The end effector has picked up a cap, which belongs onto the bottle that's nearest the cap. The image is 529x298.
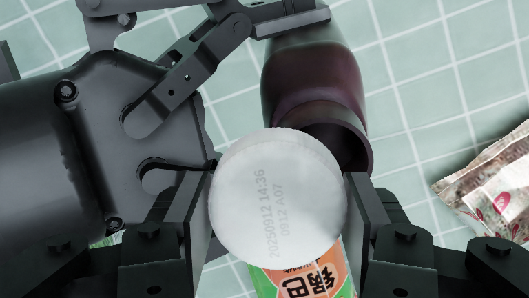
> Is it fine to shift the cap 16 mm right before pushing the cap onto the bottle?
Not yet. Tilt the cap's rear end 6° away from the camera, pivoting on its leading end. Then make that move, and guide it straight on.
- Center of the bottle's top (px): [322, 164]
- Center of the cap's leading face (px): [277, 189]
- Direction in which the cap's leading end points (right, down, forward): [0.03, -0.33, 0.94]
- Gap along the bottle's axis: 14 mm
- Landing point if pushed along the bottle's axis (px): [277, 168]
